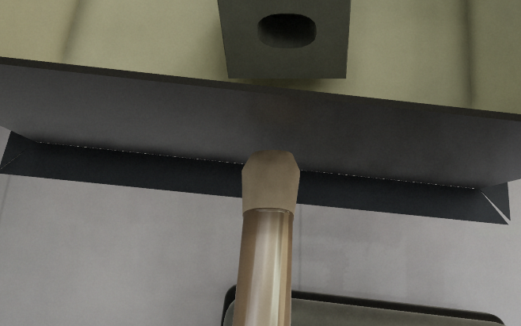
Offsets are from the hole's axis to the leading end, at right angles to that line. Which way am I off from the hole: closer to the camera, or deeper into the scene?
Deeper into the scene.

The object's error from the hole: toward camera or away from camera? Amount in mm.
Away from camera, 6 mm.

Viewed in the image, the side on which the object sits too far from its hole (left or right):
Left

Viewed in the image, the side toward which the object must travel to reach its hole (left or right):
Right
